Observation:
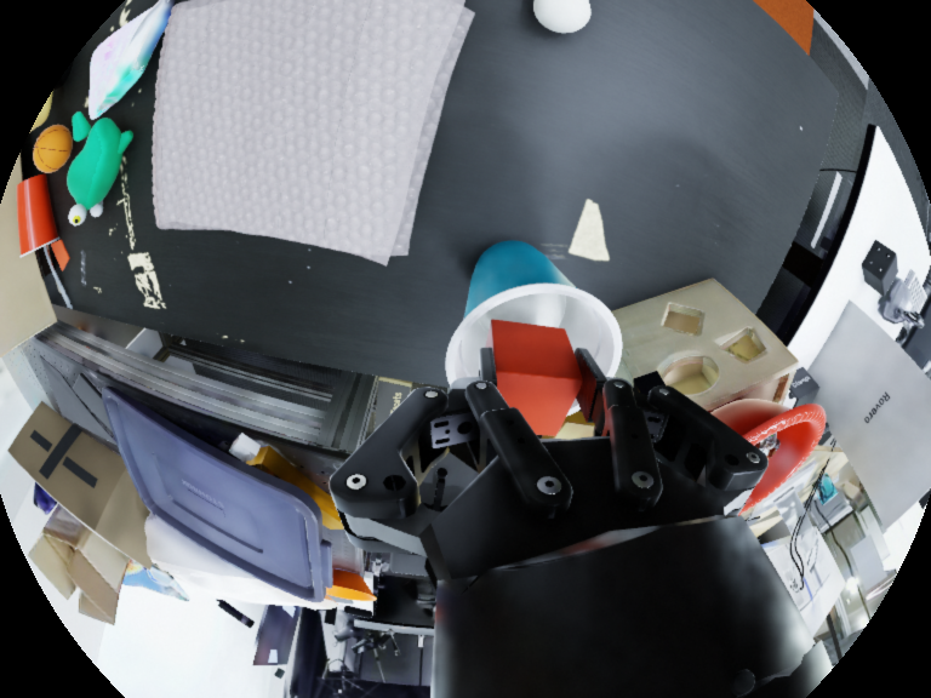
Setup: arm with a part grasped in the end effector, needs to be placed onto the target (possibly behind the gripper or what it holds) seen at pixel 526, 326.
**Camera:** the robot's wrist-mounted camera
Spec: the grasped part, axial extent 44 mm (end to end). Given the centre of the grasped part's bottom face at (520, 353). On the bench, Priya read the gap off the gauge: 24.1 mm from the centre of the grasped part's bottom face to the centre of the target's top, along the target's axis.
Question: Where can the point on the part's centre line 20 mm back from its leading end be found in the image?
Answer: (524, 376)
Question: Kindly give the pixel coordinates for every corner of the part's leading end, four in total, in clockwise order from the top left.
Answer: (491, 318), (565, 328), (544, 383), (478, 376)
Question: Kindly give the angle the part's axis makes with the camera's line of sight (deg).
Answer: 39
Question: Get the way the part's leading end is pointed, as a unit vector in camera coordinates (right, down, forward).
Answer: [0.01, -0.61, 0.79]
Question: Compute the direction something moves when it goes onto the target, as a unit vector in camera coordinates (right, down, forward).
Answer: [-0.01, -0.60, 0.80]
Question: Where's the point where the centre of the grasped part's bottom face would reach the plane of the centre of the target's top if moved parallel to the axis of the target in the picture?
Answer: (515, 330)
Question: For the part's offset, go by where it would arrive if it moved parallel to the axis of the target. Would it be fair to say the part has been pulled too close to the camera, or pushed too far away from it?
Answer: pushed
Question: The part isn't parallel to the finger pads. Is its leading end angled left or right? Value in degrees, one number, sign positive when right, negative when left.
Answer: -1
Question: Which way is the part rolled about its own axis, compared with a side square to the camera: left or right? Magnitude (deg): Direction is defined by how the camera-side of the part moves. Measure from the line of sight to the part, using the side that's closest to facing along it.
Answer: 21° right
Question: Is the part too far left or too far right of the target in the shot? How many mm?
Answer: Left, 8.1 mm
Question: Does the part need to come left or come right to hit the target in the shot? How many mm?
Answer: Right, 8.1 mm
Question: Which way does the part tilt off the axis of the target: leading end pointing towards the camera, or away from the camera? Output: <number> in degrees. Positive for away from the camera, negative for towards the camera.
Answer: 0
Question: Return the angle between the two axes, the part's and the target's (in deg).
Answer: 1
